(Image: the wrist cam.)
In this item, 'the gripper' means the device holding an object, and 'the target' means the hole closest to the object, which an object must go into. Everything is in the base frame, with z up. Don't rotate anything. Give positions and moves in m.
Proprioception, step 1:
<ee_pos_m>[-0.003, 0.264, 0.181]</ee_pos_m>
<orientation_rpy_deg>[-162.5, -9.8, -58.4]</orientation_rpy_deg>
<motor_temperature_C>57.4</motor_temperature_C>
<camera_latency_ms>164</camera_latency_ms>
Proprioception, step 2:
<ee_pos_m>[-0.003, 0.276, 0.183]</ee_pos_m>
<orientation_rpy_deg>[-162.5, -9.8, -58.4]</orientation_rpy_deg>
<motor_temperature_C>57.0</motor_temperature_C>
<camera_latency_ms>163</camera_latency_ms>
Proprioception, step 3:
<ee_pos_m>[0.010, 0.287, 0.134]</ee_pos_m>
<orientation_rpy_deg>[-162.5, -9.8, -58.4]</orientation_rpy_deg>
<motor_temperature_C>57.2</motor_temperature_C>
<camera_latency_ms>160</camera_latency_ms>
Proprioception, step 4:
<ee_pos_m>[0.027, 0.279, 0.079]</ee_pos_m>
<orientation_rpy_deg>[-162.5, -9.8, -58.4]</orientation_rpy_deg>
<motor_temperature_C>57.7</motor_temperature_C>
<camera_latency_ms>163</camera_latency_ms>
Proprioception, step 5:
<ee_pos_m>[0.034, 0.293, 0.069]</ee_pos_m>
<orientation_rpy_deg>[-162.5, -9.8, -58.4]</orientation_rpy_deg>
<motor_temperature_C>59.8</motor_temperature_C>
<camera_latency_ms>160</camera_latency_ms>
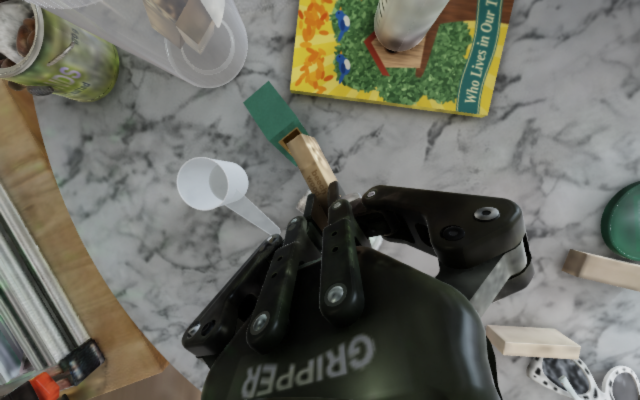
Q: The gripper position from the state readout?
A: [0.034, 0.293, 0.069]
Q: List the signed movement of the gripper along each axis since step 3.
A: [0.024, 0.006, -0.065]
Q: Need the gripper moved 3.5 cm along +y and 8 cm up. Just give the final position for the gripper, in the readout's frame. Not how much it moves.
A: [0.034, 0.328, 0.149]
